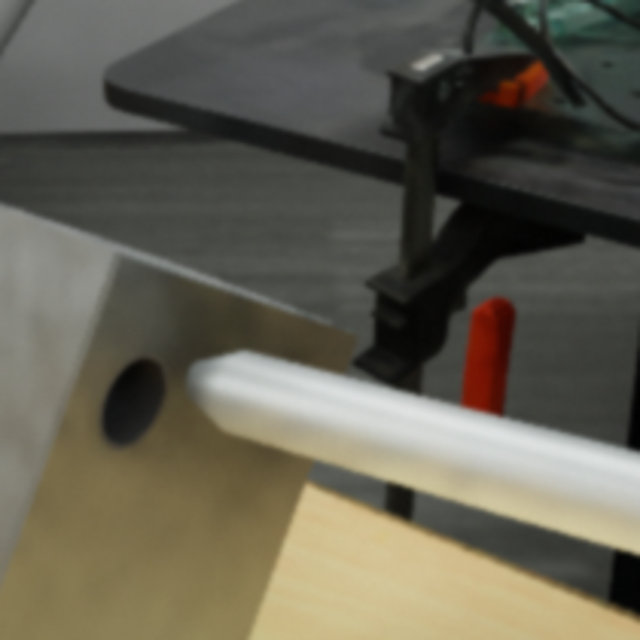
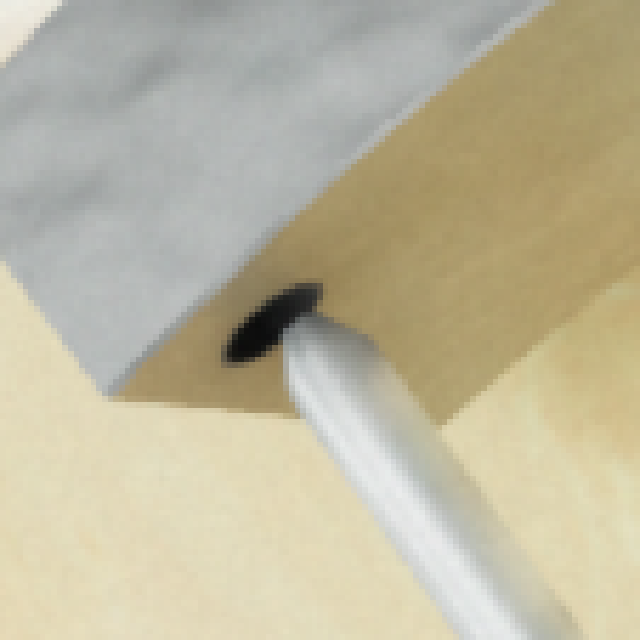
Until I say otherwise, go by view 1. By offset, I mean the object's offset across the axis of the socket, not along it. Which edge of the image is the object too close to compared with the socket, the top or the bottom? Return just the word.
top

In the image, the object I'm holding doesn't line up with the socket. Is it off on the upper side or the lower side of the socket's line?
upper

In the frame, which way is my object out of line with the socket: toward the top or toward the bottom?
top

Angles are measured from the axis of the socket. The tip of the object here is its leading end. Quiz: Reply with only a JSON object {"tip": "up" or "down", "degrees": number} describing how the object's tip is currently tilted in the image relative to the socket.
{"tip": "down", "degrees": 6}

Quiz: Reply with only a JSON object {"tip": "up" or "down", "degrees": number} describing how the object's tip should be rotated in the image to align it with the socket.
{"tip": "up", "degrees": 6}

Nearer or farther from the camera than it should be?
farther

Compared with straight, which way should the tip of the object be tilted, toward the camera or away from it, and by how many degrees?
Toward the camera, 2°

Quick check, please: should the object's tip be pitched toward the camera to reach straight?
Yes

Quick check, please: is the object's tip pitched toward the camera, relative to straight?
No
